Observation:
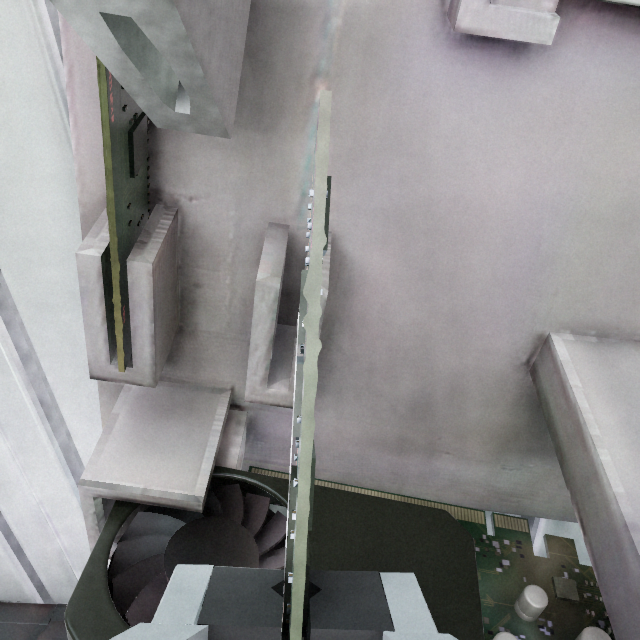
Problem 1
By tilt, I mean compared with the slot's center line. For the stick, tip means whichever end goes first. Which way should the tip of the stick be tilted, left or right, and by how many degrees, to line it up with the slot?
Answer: Right, 5.0 degrees
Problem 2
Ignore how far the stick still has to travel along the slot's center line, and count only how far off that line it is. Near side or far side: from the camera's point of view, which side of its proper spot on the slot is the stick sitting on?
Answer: Far side
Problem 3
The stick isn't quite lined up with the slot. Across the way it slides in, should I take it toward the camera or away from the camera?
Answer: toward
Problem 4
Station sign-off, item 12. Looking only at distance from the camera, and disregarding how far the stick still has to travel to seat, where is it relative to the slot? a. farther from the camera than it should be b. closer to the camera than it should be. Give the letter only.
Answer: a
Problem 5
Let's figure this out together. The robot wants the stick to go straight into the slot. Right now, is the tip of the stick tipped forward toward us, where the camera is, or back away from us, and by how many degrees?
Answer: Back away from us, 1.7 degrees.
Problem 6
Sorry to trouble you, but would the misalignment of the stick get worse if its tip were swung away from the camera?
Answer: Yes
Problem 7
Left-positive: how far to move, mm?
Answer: 20.6 mm
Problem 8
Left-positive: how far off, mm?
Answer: -20.6 mm
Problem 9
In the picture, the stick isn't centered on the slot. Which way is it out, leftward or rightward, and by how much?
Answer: Rightward, 20.6 mm
